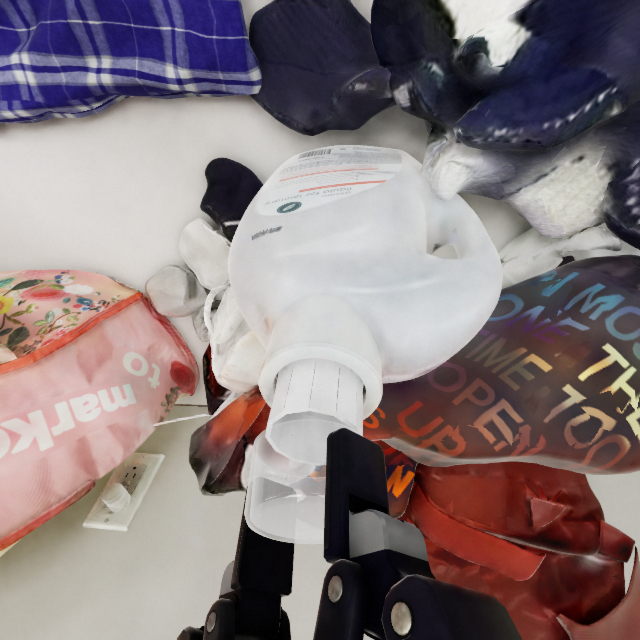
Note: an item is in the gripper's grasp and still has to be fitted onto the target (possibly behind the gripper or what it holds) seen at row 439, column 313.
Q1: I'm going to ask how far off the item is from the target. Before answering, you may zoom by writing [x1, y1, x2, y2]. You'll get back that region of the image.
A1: [210, 380, 400, 570]
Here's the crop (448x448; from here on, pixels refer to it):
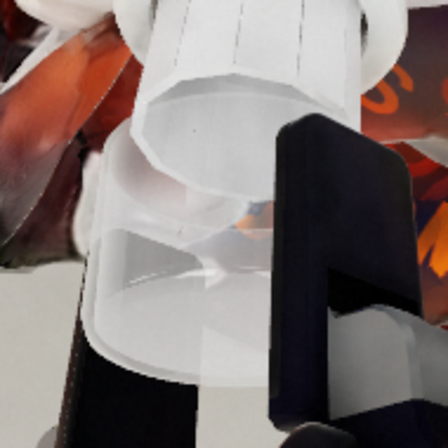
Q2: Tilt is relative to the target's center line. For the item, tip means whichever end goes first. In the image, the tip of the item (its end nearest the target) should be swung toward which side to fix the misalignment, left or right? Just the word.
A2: right
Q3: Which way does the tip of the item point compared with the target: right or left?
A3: Left
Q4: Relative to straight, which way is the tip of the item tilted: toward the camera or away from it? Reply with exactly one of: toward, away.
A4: toward
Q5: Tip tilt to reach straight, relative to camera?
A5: 3° away from the camera.
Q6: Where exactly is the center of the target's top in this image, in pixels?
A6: [243, 139]
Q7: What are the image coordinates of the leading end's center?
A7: [239, 168]
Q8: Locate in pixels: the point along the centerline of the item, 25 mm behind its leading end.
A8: [233, 330]
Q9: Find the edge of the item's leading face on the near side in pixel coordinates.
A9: [250, 91]
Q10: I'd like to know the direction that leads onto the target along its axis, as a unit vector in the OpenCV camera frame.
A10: [0.10, -0.61, 0.79]
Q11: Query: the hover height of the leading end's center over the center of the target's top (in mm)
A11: 5 mm
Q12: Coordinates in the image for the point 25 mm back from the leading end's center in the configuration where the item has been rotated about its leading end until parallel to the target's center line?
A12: [219, 325]
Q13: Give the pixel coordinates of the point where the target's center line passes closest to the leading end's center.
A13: [240, 166]
